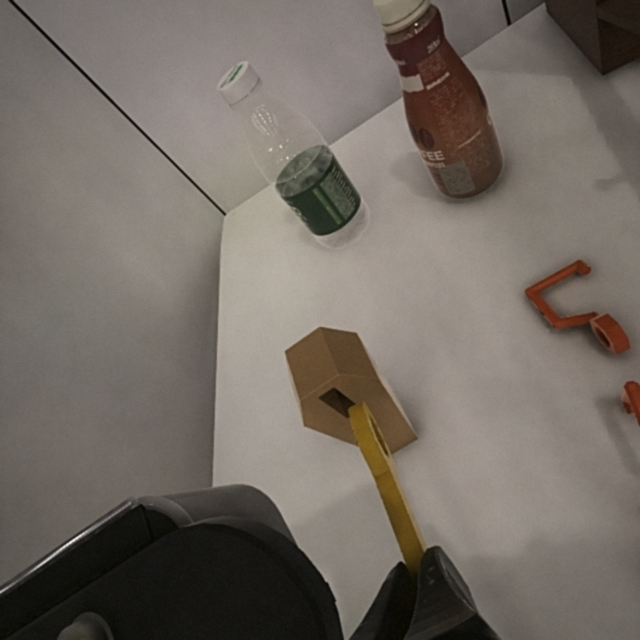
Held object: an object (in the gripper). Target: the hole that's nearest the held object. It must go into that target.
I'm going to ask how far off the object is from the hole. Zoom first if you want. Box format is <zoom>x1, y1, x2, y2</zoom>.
<zoom>210, 300, 520, 610</zoom>
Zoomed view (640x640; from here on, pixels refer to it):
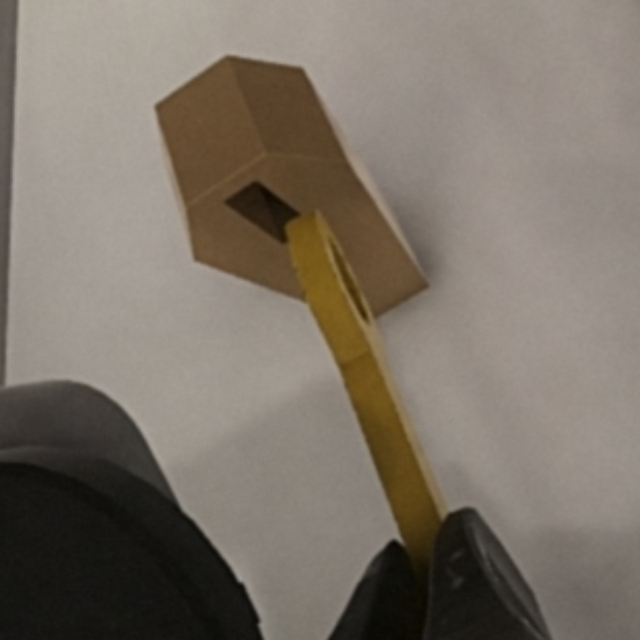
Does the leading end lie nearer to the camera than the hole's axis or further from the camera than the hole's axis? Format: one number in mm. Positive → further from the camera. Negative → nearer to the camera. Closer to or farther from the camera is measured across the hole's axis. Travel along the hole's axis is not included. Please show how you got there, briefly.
Leading end at [306, 220], hole at [270, 213]
Gap along the axis ≈ 10.6 mm
Pushed straight in, it lands at [292, 187]
Its miss has a component of 15.7 px nearer to the camera
Scale that way ≈ 2.21 px/mm
Offset = 15.7 / 2.21 = 7.1 mm
Answer: -7.1
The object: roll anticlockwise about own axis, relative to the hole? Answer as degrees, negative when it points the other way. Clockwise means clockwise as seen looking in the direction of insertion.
-9
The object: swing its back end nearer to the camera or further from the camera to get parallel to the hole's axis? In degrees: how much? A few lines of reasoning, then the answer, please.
Leading end at [306, 220]
50 mm back along its center line: [381, 410]
If it were straight, that would be at [387, 412]
The difference has a component of 4.1 px nearer to the camera
At about 1.86 px/mm, that's 4.1 / 1.86 = 2.2 mm
Its back end leans asin(2.2 / 50) = 3° that way, so its leading end points further from the camera
Answer: 3 degrees further
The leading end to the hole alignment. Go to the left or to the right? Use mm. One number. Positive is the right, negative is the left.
-7.9
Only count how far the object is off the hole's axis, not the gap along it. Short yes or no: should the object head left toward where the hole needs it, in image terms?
Yes
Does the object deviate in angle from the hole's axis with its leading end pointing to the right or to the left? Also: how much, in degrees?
1 degree right
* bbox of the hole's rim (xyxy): [222, 179, 314, 244]
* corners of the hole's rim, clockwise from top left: [222, 202], [256, 179], [314, 224], [282, 244]
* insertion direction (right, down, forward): [-0.27, -0.66, 0.70]
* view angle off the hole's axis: 56 degrees
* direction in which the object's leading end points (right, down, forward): [-0.24, -0.64, 0.73]
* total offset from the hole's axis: 10.6 mm
